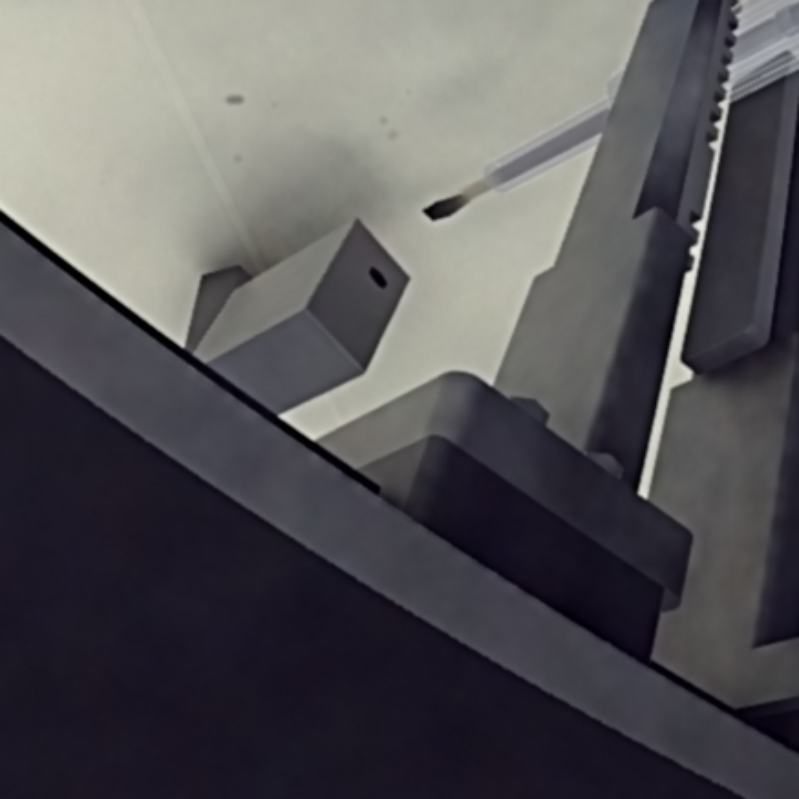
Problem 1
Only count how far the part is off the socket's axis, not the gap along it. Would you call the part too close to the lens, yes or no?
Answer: No
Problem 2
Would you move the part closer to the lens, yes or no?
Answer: Yes
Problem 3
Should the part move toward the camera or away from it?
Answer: toward
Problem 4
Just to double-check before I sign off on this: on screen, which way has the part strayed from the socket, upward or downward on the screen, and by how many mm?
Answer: Upward, 6 mm
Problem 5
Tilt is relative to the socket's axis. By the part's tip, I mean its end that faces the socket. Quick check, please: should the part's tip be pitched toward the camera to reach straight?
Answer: Yes
